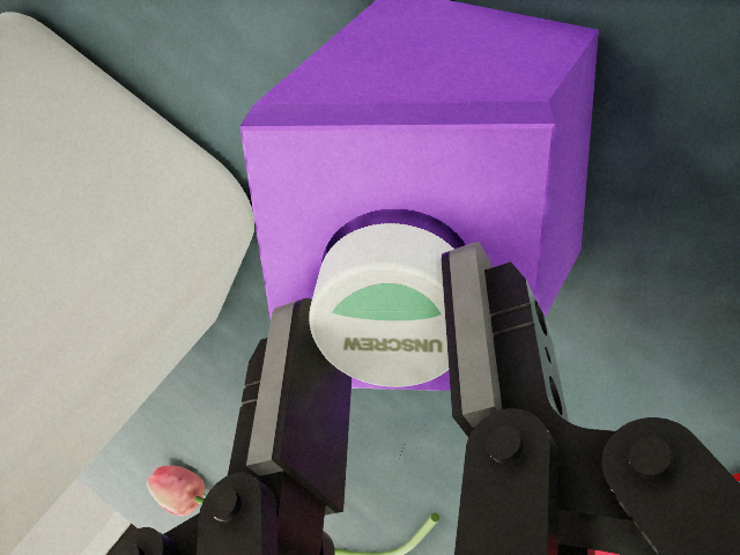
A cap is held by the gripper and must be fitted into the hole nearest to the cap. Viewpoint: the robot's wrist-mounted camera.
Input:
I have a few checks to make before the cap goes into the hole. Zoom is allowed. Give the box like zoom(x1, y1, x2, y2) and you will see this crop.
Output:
zoom(260, 140, 520, 400)
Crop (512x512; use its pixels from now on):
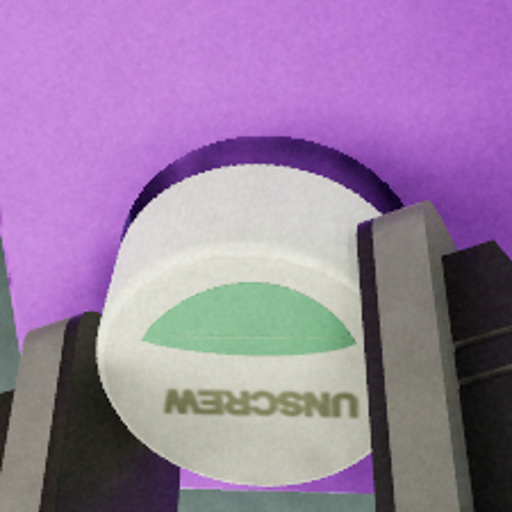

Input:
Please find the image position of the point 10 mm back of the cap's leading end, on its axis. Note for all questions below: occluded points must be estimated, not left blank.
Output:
[255, 351]

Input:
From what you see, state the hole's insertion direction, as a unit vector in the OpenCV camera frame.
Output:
[0.09, -0.56, 0.82]

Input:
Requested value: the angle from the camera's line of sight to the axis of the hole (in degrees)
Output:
34

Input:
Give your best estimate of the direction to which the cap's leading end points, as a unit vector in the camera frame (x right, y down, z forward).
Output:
[0.12, -0.59, 0.80]

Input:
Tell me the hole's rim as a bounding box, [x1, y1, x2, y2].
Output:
[120, 135, 422, 386]

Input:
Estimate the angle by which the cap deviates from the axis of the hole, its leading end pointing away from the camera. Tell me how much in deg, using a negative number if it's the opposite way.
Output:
-2

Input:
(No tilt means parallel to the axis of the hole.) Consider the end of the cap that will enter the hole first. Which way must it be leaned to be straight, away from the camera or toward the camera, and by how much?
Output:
Away from the camera, 2°

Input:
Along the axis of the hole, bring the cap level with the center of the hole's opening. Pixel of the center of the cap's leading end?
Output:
[266, 269]

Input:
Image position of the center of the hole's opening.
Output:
[269, 268]

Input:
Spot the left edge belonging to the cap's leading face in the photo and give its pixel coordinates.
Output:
[116, 272]

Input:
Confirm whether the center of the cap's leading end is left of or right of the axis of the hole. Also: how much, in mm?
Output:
0 mm

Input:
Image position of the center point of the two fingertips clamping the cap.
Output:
[261, 368]

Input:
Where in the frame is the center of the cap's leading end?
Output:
[264, 290]

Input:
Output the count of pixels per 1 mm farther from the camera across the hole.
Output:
7.7

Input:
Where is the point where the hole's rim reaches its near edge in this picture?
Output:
[283, 136]

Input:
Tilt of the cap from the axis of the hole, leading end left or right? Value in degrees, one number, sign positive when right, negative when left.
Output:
1

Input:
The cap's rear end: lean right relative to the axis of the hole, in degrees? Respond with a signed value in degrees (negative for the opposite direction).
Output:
-1

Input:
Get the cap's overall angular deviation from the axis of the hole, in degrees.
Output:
3
